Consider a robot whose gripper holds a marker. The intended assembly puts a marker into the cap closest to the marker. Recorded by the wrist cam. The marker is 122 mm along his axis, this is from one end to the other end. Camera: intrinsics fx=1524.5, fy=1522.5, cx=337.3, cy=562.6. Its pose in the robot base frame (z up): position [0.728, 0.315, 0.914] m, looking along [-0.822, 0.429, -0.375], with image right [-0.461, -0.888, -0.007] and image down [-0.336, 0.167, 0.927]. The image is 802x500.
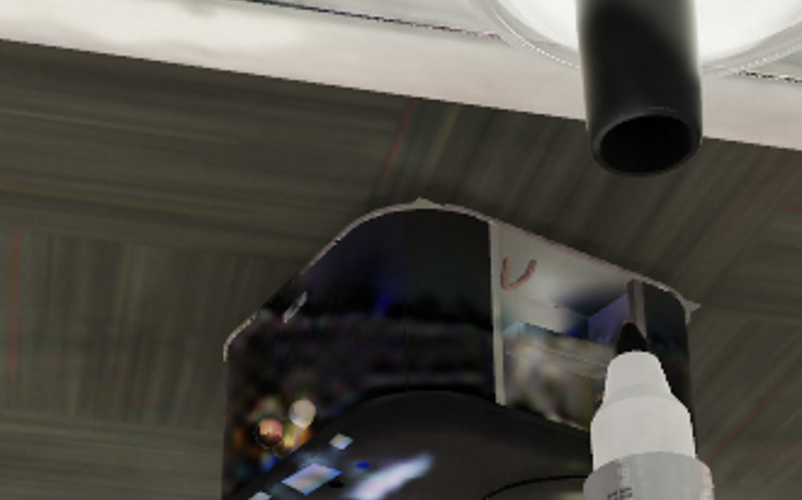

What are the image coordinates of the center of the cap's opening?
[646, 144]
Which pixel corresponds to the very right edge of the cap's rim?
[694, 138]
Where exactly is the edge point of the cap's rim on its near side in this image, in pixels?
[644, 115]
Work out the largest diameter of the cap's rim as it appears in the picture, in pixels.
95
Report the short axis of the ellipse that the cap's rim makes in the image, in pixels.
57
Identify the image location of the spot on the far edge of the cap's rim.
[648, 172]
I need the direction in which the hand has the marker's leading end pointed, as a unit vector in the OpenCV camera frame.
[-0.01, -0.89, 0.46]
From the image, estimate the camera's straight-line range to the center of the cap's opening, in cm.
23.2 cm
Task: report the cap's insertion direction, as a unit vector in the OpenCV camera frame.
[0.01, -0.93, 0.37]
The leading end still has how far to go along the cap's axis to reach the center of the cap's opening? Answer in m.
0.035 m
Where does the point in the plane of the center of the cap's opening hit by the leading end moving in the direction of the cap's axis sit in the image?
[612, 110]
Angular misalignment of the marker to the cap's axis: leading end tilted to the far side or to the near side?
Far side
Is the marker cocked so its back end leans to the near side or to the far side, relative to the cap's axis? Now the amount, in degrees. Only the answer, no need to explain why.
5 deg to the near side
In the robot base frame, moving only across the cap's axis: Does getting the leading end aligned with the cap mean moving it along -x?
Yes
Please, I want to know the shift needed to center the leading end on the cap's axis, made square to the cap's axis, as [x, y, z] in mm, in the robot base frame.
[-9.6, -1.9, 0.0]
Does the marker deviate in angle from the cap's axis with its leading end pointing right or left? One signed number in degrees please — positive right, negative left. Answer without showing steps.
-2
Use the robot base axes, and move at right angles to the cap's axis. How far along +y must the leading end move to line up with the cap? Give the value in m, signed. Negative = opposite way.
-0.002
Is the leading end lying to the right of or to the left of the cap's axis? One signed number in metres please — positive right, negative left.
-0.004
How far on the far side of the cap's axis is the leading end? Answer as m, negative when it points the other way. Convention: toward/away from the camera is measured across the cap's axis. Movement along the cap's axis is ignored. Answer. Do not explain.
-0.009
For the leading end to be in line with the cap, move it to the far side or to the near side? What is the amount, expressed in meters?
0.009 m to the far side
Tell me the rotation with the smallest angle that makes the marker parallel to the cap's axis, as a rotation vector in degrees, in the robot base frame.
[-3, -4, 0]
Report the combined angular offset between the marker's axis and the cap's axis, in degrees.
5
